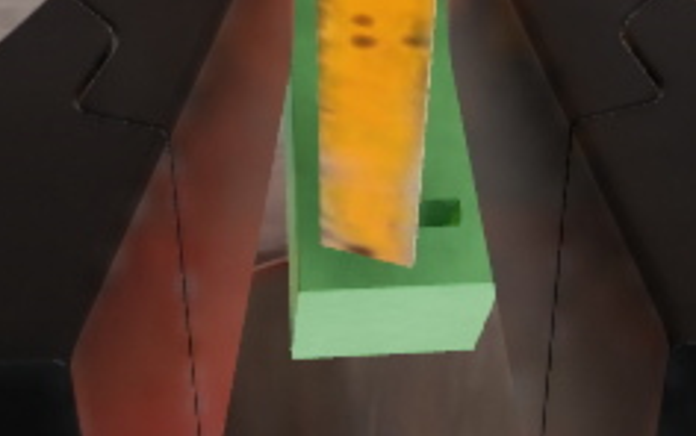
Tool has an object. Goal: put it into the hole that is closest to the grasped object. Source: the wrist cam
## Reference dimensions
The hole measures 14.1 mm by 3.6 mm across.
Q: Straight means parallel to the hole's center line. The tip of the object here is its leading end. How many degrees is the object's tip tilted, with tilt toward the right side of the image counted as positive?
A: 4°
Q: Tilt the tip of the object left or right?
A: Left
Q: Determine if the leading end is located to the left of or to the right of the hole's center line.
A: Left
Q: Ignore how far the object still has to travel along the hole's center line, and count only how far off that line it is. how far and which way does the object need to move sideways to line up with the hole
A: 3.5 mm right
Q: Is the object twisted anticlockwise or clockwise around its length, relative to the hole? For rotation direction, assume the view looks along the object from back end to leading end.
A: Clockwise
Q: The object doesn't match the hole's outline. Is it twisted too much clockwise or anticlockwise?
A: clockwise
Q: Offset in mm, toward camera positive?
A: 8.3 mm
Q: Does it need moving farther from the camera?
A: Yes.
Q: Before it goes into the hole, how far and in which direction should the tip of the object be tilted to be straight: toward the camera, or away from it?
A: 4° away from the camera
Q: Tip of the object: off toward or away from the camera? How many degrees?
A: Toward, 4°
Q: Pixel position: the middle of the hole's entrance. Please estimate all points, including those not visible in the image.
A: x=405, y=214
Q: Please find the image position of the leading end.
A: x=367, y=253
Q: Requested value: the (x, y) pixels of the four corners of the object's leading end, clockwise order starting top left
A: x=322, y=237, x=414, y=261, x=412, y=269, x=320, y=245
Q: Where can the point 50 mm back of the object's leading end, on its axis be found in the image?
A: x=369, y=72
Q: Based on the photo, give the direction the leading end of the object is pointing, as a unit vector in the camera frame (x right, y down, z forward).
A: [-0.06, 0.52, 0.85]
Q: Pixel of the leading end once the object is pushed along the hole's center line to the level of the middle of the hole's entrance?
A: x=363, y=271
